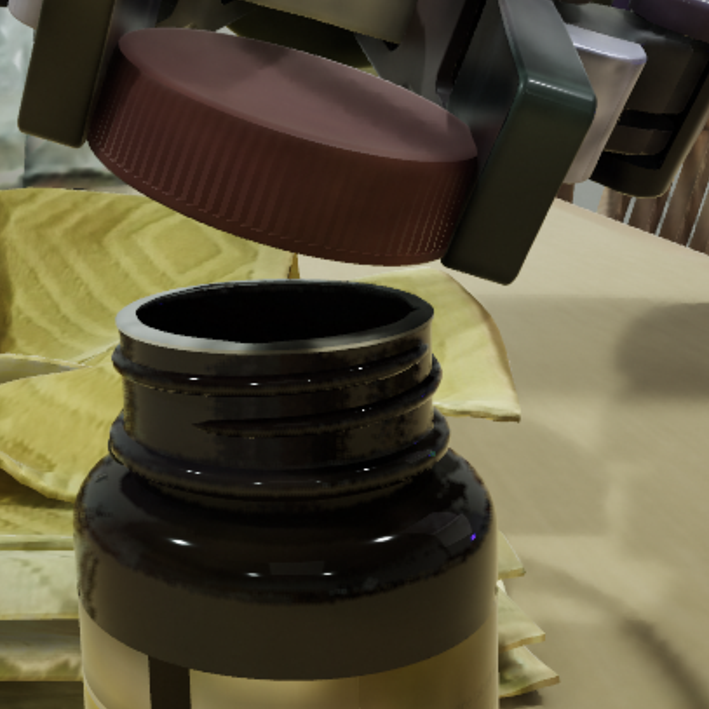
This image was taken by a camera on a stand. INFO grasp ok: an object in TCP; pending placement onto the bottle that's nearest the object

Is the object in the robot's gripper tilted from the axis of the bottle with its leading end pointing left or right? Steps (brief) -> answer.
Leading end at [269, 179]
10 mm back along its center line: [297, 93]
If it were straight, that would be at [266, 87]
The difference has a component of 30.4 px right
At about 9.4 px/mm, that's 30.4 / 9.4 = 3.2 mm
Its upper end leans asin(3.2 / 10) = 19° that way, so its leading end points left
Answer: Left

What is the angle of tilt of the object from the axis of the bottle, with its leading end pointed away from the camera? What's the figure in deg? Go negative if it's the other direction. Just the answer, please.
12

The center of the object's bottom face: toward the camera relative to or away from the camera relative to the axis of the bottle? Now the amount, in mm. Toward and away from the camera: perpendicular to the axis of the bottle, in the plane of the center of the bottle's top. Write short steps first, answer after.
Leading end at [269, 179], bottle at [271, 308]
Gap along the axis ≈ 14.5 mm
Pushed straight on, it lands at [274, 308]
Its miss has a component of 0.2 px away from the camera
Scale that way ≈ 1.95 px/mm
Offset = 0.2 / 1.95 = 0.1 mm
Answer: Away, 0.1 mm

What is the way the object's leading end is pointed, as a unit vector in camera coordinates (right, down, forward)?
[-0.24, 0.90, 0.36]

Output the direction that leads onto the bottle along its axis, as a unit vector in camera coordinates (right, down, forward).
[0.06, 0.99, 0.13]

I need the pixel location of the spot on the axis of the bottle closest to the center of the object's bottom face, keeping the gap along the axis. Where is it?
[266, 179]
